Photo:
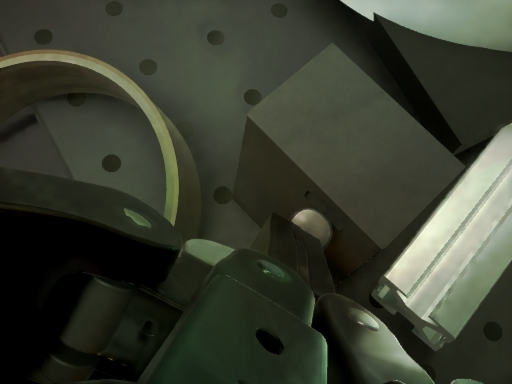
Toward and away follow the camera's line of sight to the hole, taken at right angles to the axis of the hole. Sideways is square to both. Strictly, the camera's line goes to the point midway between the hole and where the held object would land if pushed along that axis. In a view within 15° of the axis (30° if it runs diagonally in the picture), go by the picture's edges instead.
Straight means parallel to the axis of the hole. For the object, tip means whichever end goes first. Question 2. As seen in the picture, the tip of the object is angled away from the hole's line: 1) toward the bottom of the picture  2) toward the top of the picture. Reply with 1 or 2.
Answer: 2
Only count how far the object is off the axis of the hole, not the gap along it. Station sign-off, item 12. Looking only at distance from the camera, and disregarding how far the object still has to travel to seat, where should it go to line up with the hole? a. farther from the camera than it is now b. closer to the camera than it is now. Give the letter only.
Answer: a
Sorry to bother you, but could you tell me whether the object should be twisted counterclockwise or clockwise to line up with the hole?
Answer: Counterclockwise
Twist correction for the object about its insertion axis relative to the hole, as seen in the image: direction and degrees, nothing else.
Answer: counterclockwise 8°
